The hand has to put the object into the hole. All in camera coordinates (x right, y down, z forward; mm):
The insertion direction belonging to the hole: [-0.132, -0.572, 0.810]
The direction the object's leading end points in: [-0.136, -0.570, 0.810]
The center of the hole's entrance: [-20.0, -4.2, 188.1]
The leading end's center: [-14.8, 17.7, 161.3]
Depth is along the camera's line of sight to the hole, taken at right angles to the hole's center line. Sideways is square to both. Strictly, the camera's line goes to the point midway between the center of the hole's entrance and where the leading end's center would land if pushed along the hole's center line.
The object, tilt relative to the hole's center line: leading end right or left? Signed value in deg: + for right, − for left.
0
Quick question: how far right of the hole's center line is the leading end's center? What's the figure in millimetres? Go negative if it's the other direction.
0.6
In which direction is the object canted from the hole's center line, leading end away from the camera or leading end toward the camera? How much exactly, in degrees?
0°
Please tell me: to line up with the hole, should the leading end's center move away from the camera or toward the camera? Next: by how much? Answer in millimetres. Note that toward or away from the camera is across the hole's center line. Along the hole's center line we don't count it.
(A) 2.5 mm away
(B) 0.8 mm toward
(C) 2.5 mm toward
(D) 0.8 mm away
C
